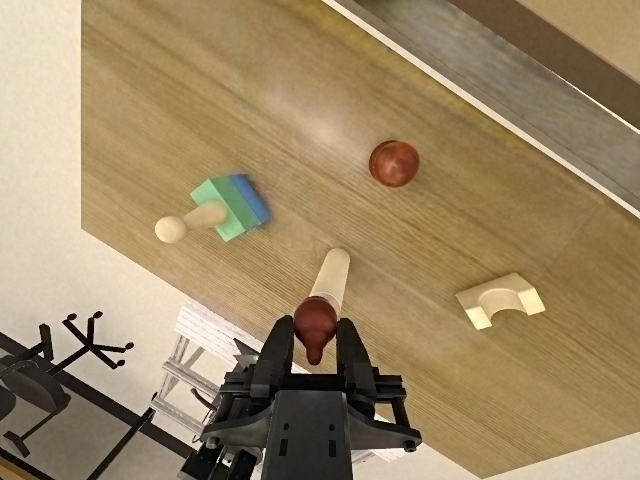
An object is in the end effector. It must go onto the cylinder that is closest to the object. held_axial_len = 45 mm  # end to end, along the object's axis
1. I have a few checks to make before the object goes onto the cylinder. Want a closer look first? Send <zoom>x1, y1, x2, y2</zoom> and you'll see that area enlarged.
<zoom>250, 240, 380, 370</zoom>
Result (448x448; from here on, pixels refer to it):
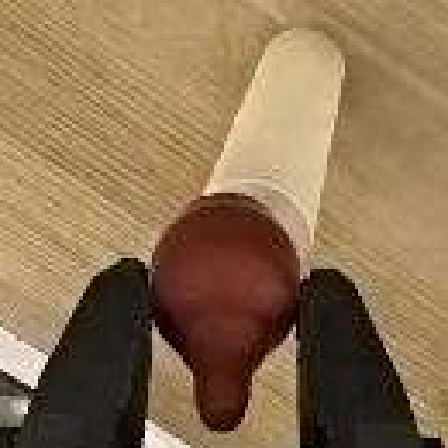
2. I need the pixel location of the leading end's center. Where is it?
(226, 237)
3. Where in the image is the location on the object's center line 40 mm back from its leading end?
(222, 394)
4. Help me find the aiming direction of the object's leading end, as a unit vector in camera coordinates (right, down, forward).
[0.00, -0.39, 0.92]
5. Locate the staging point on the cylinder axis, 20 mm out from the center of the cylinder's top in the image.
(234, 291)
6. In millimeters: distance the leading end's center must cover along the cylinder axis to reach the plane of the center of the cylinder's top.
12.4 mm
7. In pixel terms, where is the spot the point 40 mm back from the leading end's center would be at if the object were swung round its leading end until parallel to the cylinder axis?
(173, 389)
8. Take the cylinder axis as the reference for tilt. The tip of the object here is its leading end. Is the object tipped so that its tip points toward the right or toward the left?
Its tip points toward the left.
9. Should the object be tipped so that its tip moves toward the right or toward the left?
Its tip should move toward the right.
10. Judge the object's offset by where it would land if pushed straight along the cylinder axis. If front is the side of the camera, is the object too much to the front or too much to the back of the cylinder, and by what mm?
Too much to the front, 6.7 mm.
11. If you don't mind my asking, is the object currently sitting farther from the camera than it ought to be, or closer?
closer
